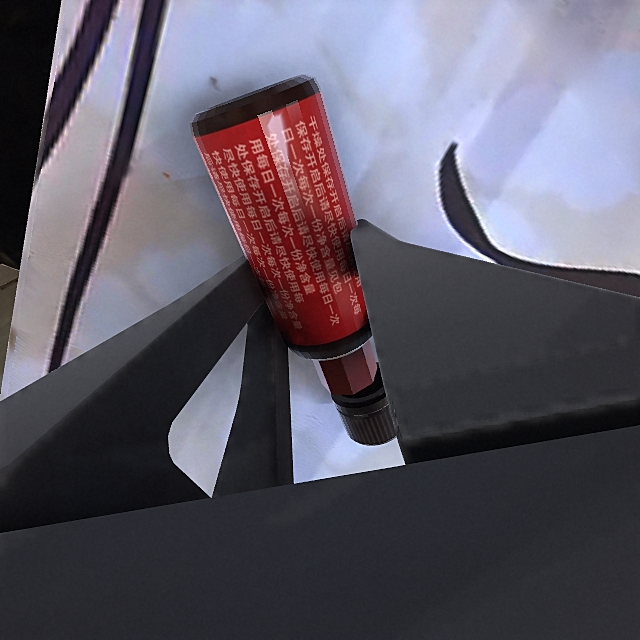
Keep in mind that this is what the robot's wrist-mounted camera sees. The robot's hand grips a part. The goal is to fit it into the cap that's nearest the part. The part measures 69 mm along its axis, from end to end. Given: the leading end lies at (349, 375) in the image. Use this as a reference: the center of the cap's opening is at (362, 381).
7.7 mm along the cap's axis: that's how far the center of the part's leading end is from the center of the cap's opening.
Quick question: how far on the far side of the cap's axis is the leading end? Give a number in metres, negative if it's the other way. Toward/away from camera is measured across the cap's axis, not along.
-0.0065

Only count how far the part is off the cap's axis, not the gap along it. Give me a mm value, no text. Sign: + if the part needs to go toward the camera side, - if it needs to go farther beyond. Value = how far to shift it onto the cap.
-6.5

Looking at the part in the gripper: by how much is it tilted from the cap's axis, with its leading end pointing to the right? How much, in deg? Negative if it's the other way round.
-1

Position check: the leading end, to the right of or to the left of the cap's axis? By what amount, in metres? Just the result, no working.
0.0027 m left

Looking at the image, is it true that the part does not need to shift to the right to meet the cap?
No

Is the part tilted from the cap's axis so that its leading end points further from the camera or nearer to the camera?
Further

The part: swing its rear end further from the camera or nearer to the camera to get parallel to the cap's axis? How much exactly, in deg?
6° further
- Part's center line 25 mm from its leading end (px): (321, 296)
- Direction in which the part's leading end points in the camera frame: [0.30, 0.81, 0.51]
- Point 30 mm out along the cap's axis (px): (328, 289)
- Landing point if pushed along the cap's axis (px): (357, 397)
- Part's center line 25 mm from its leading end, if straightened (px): (317, 293)
